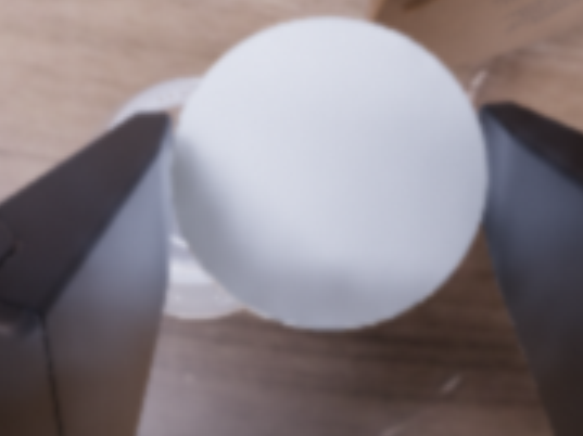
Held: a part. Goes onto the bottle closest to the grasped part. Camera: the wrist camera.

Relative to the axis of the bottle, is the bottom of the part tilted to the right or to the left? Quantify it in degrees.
1 degree right

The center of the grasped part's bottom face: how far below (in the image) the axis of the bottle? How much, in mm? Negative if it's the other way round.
6.6

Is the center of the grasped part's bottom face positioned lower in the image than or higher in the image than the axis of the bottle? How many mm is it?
6.6 mm lower

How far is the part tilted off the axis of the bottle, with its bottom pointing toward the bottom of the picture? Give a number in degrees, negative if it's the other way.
-2

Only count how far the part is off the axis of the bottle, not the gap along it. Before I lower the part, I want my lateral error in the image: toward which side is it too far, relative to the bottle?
The right.
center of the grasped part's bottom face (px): (316,187)
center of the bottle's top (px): (195,170)
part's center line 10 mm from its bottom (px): (324,177)
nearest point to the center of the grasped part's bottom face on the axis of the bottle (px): (194,138)
